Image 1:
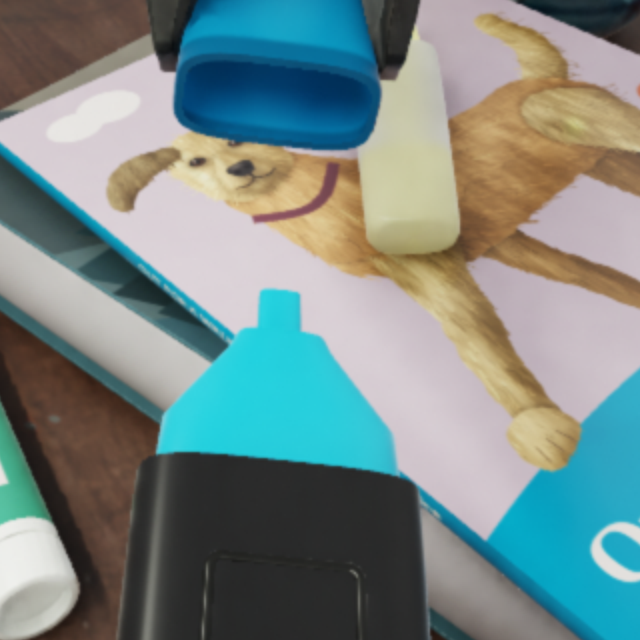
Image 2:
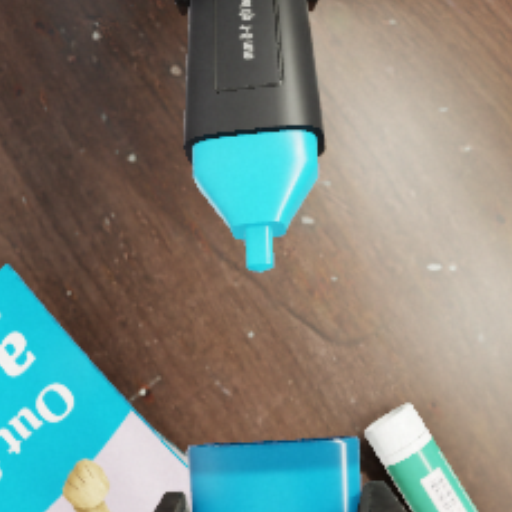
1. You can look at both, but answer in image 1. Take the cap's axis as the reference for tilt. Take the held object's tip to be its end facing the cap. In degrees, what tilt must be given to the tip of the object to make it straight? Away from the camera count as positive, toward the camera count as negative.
+8.1°
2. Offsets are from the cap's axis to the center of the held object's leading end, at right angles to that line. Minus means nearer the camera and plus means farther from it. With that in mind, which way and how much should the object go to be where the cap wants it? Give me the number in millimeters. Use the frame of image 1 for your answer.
-6 mm
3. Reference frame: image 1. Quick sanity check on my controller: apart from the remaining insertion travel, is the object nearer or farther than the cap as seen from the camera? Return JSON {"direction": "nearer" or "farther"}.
{"direction": "farther"}
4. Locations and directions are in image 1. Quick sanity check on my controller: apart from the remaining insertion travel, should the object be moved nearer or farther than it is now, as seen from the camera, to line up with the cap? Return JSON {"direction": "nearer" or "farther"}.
{"direction": "nearer"}
